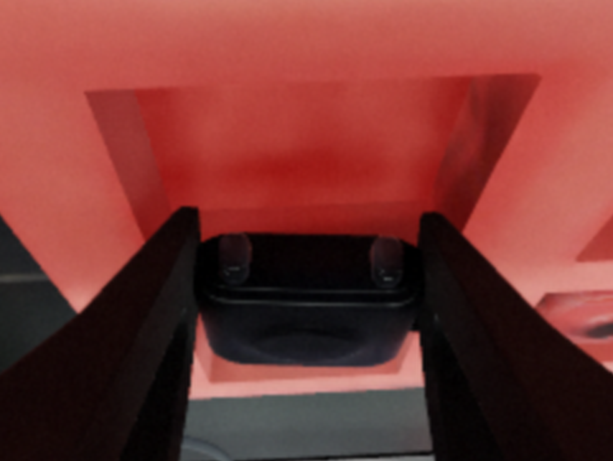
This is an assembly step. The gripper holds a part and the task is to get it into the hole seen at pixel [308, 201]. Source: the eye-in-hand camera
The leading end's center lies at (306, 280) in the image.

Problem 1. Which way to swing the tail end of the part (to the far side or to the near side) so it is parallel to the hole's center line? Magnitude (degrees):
1° to the far side
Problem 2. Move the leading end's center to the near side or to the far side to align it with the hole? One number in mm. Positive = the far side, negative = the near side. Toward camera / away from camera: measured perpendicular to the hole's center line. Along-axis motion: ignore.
-27.9
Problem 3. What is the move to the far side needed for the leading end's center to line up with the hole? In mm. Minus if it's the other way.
-27.9
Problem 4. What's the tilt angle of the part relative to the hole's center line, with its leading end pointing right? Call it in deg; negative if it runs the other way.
4
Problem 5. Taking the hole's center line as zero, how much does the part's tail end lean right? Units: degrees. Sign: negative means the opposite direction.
-4
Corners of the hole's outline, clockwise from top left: (78, 86), (545, 69), (445, 269), (161, 283)
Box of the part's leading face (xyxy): [191, 227, 429, 320]
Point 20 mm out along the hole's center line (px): (318, 360)
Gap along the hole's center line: 1.4 mm
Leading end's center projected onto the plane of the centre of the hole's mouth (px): (306, 271)
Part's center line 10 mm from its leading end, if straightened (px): (310, 344)
